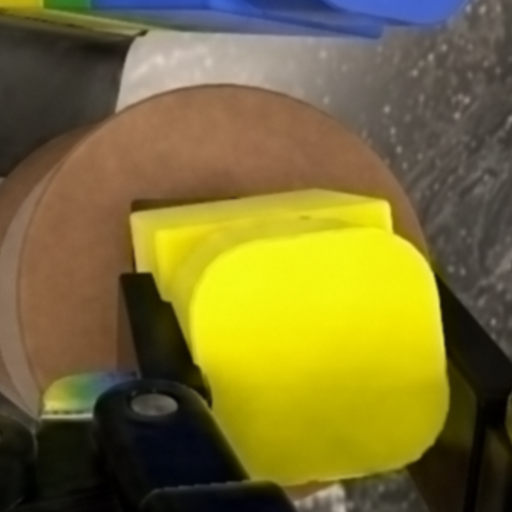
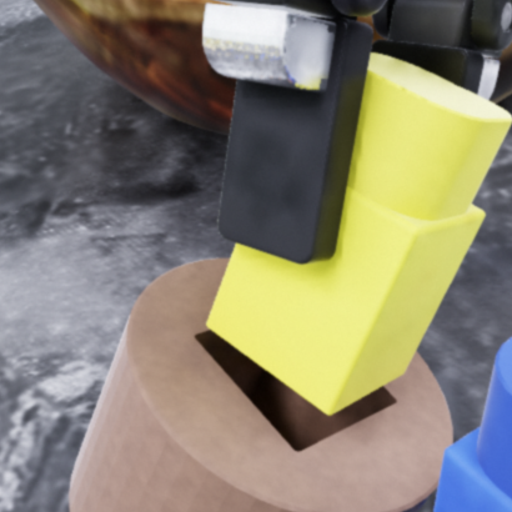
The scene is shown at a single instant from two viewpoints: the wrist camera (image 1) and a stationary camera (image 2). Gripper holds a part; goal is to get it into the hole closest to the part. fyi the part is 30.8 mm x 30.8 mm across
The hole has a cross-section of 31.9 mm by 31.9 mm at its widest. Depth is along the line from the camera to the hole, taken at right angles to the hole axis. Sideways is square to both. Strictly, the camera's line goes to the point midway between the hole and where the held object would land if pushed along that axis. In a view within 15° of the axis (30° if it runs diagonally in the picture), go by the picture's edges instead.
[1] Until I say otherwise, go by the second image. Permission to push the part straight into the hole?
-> Not yet. Swing the part's tail end 5 deg to the right and 9 deg toward the viewer, pivoting on its leading end. Roll it 6 deg clockwise, as seen from its tail end. Then push it straight in.
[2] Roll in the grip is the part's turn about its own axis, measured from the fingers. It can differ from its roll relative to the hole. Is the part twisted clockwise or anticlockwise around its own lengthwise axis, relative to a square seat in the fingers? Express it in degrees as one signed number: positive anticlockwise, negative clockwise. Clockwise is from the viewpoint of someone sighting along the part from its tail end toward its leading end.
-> +7
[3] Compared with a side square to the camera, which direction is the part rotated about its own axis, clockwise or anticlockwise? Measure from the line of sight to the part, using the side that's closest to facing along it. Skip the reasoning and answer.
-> clockwise
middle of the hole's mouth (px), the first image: x=229, y=293
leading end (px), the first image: x=236, y=295
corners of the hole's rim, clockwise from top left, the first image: x=130, y=199, x=318, y=196, x=328, y=388, x=137, y=395
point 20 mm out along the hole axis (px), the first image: x=265, y=290
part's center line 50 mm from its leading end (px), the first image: x=308, y=349
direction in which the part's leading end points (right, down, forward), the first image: [0.00, -0.05, 1.00]
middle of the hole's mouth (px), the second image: x=298, y=369
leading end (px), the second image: x=308, y=350
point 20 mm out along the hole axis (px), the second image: x=339, y=296
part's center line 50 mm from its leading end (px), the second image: x=412, y=114
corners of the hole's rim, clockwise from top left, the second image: x=192, y=335, x=299, y=301, x=398, y=401, x=296, y=453
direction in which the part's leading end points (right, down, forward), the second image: [-0.34, 0.83, 0.44]
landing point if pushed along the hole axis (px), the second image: x=298, y=367
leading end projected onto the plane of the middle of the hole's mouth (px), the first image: x=227, y=295
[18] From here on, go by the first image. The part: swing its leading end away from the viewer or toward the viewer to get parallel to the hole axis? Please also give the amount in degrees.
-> toward, 7 deg
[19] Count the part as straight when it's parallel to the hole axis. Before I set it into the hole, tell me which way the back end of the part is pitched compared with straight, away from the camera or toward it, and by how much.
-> Toward the camera by 7°
